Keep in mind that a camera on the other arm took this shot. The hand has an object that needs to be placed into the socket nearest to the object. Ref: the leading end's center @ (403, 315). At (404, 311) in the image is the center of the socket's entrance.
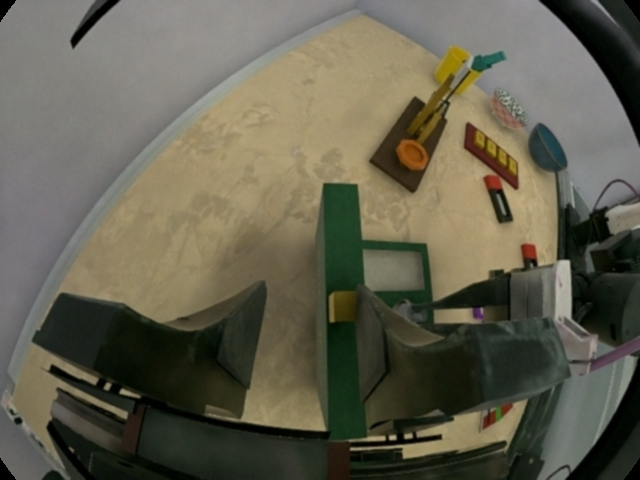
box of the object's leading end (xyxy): [396, 303, 409, 326]
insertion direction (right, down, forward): [-0.23, 0.30, 0.93]
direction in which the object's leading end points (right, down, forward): [-0.61, 0.17, 0.77]
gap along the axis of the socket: 11.6 mm
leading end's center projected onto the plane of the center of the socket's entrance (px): (398, 315)
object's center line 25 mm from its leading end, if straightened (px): (415, 313)
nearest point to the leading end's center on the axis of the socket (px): (409, 311)

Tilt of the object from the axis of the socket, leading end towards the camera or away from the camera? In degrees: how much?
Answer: towards, 24 degrees

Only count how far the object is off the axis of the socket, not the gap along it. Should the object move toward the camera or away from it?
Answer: away

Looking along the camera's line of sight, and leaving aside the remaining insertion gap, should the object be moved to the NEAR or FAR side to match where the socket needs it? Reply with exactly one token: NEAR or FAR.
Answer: FAR

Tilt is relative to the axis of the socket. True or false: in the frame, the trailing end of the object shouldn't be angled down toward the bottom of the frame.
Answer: True

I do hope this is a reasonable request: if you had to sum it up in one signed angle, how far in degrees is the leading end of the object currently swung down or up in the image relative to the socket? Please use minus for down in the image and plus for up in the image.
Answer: +6°

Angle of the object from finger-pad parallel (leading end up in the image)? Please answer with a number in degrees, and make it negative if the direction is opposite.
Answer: -1
